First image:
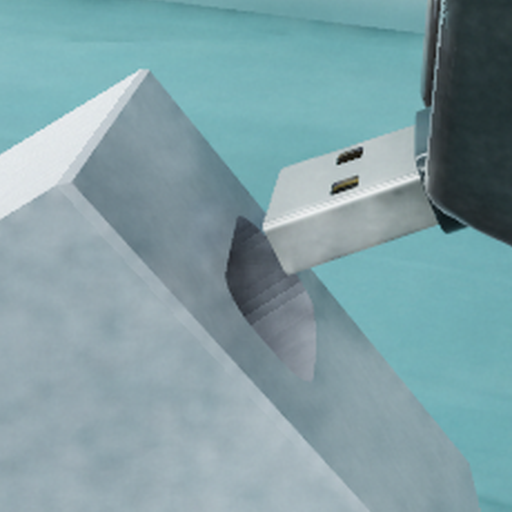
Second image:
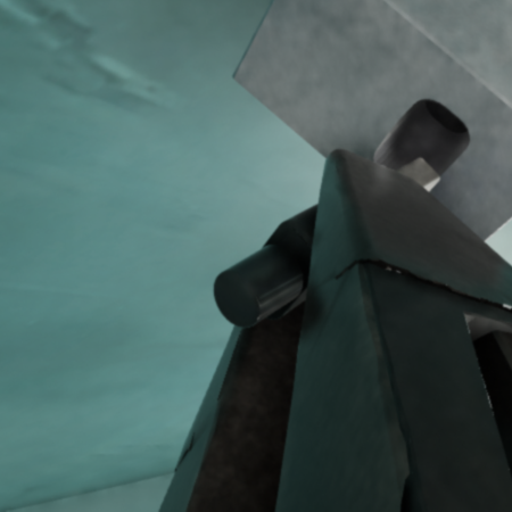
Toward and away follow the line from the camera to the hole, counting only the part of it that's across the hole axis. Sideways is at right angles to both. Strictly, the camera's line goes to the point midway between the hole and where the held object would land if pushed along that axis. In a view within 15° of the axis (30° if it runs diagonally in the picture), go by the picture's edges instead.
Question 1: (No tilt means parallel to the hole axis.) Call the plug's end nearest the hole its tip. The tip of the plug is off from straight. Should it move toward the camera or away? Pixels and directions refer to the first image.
toward
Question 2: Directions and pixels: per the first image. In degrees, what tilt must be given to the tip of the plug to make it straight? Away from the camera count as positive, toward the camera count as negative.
-2°
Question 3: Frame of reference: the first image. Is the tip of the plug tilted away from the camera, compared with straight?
Yes
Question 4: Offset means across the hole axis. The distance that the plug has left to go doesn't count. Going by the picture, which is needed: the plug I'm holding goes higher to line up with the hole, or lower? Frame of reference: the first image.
lower
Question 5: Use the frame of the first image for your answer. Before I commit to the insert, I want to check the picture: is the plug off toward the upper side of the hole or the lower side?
It's off toward the upper side in the picture.
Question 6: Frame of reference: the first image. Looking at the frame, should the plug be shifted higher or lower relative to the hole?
Lower
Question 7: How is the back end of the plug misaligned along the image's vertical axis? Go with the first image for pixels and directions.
Tilted down
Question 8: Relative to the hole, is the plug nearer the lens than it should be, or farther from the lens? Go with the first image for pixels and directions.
Farther
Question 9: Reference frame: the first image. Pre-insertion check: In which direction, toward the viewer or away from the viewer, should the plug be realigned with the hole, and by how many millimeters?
Toward the viewer, 4.2 mm
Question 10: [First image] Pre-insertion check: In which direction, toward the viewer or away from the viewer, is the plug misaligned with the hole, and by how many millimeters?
Away from the viewer, 4.2 mm
